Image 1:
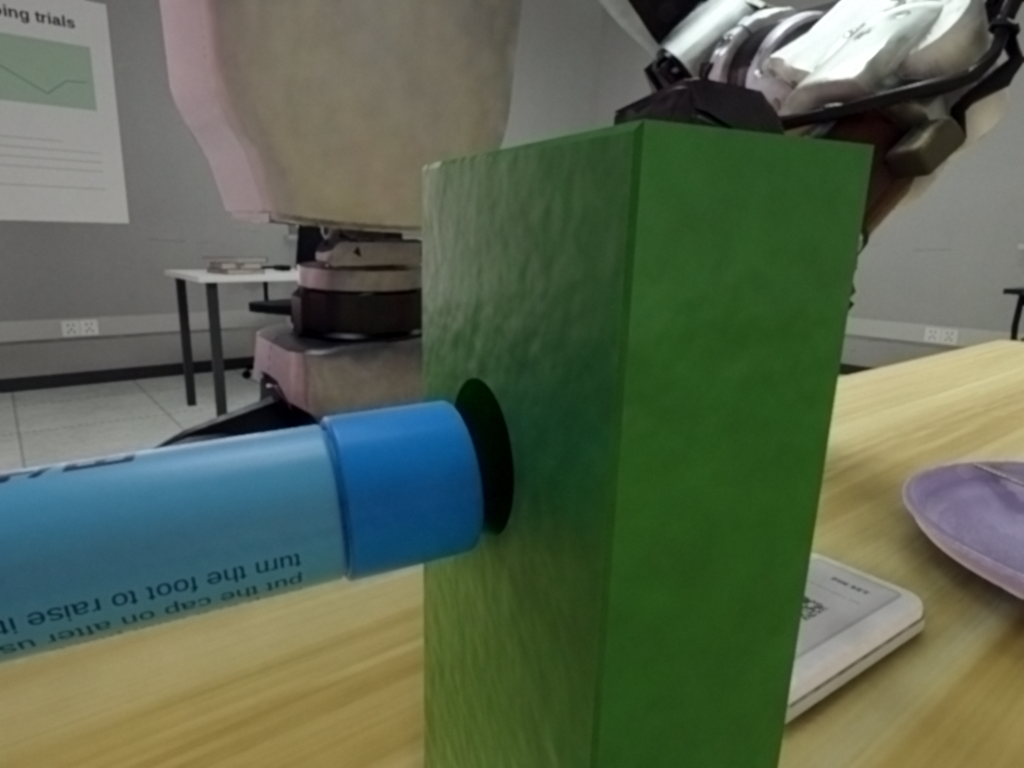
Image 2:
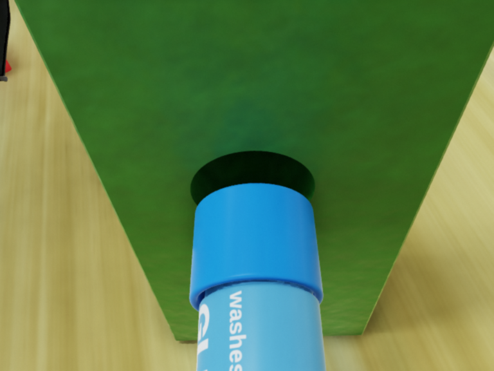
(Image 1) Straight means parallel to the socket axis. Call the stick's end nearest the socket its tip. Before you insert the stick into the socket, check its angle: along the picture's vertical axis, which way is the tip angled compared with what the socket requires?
Up
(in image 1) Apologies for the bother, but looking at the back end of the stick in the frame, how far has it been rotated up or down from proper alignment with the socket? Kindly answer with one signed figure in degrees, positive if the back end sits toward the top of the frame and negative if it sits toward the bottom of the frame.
-3°
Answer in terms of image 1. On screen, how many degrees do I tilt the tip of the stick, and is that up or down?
3°, down
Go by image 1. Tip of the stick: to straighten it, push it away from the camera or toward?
Away
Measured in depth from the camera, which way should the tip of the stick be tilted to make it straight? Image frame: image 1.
Away from the camera
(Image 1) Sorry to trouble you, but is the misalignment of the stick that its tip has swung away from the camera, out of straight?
No
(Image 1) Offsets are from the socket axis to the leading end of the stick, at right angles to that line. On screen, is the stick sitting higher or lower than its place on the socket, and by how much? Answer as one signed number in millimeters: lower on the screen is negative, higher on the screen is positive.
-2.6 mm
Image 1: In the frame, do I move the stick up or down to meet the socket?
up
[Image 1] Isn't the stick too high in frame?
No
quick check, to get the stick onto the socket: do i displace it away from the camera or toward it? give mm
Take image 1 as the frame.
toward the camera, 0.9 mm
